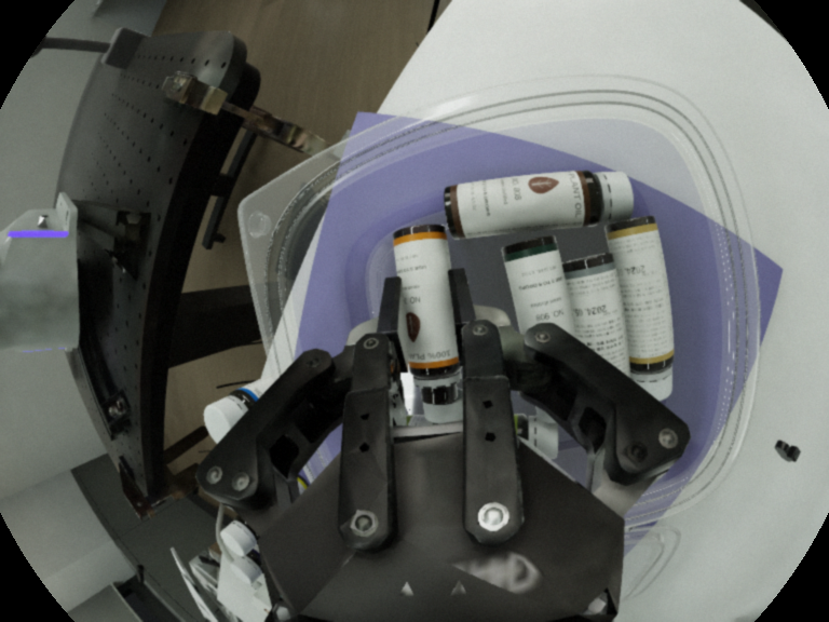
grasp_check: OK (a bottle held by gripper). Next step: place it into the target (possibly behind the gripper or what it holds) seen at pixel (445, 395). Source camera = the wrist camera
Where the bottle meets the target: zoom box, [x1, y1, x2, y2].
[350, 260, 560, 470]
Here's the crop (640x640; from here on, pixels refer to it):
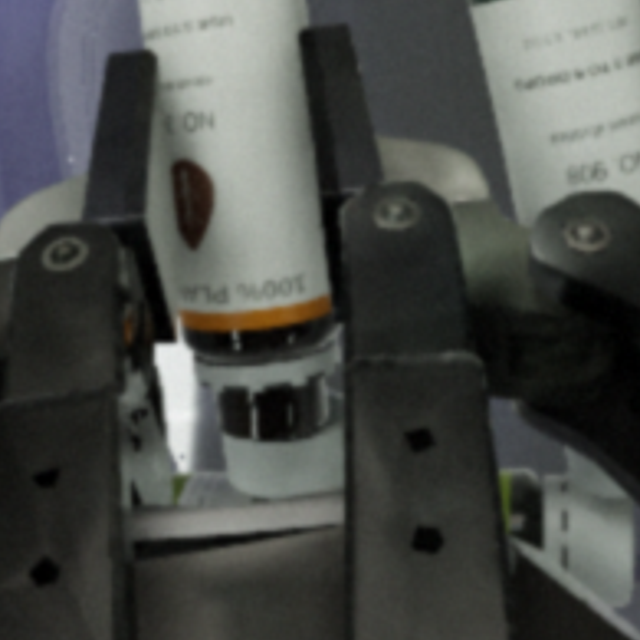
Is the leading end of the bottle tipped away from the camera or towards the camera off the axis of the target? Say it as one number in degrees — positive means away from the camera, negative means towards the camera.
-5
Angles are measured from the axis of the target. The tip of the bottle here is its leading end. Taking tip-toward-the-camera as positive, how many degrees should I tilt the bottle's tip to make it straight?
-5 degrees
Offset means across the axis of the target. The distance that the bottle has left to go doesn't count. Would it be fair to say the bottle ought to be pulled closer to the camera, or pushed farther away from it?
pushed
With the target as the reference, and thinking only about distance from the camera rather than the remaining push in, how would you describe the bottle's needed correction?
Further from the camera
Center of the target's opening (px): (289, 413)
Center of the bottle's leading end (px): (273, 422)
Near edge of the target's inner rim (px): (292, 436)
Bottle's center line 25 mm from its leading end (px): (254, 257)
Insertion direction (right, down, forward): [0.12, 0.99, 0.11]
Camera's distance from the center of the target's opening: 15.2 cm
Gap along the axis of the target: 0.13 cm
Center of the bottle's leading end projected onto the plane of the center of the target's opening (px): (274, 429)
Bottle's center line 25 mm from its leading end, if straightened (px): (256, 260)
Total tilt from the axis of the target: 5°
